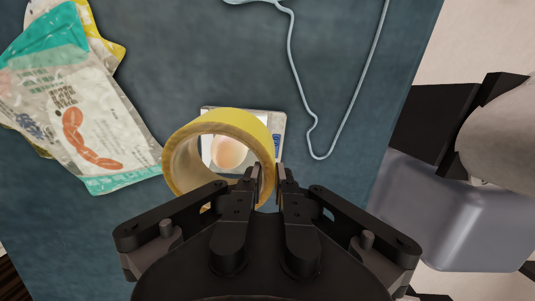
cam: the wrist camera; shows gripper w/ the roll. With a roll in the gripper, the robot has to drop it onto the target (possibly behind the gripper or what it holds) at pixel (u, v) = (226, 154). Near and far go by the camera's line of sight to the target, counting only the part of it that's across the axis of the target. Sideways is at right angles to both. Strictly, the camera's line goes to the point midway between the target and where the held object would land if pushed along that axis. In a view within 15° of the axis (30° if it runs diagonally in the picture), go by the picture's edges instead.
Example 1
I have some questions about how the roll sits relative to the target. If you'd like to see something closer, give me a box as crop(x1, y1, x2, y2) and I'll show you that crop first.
crop(160, 70, 290, 200)
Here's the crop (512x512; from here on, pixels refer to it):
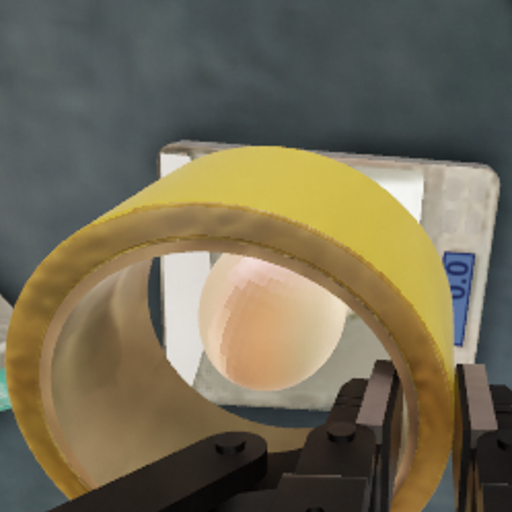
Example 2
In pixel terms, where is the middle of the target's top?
(260, 333)
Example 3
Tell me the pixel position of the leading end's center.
(283, 317)
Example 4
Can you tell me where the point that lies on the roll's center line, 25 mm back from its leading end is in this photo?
(261, 359)
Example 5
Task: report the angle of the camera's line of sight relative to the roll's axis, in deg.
29.8
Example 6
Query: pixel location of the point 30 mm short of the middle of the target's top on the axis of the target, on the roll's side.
(237, 373)
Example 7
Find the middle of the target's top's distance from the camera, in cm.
21.2 cm
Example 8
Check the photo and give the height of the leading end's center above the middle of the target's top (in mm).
8.2
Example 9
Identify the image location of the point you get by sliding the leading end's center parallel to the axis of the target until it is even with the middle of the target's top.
(287, 308)
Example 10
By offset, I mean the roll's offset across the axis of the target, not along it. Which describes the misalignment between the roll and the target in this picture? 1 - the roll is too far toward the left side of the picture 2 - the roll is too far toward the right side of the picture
2
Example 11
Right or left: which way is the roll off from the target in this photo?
It's off to the right.
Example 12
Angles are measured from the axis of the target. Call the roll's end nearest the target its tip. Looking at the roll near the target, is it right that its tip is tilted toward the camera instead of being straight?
Yes
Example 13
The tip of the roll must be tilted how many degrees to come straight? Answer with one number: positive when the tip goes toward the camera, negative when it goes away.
-7.5°
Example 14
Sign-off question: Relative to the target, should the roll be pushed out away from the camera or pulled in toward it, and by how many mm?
Out away from the camera, 11.7 mm
